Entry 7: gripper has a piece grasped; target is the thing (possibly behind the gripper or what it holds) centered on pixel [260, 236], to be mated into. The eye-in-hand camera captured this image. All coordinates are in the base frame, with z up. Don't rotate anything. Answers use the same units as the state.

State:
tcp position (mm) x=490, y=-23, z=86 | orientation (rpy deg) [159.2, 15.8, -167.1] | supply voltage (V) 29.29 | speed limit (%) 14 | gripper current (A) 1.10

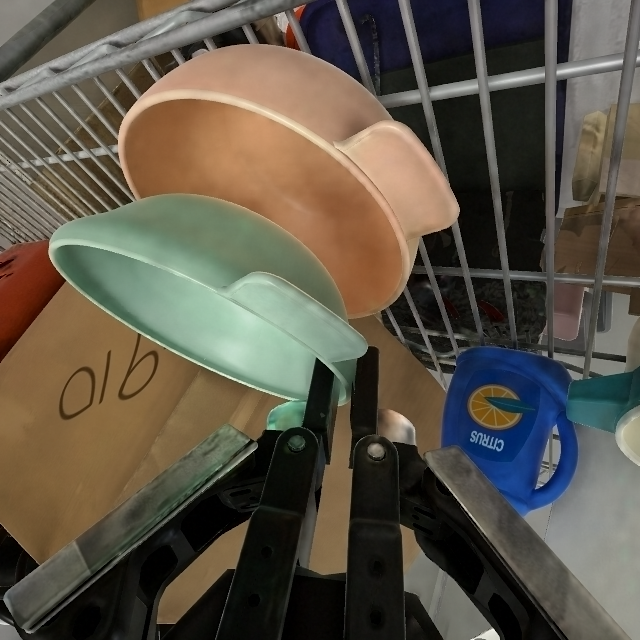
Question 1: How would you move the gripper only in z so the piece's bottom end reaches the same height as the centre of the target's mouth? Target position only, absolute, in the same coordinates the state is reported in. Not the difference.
x=490, y=-23, z=80

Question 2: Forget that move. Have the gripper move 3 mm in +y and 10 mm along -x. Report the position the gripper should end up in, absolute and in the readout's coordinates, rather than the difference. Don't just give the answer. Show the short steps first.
Now at x=490, y=-23, z=86
Move by x=-10, y=3, z=0
x: 490 - 10 = 480
y: -23 + 3 = -20
z: 86 + 0 = 86
So: x=480, y=-20, z=86
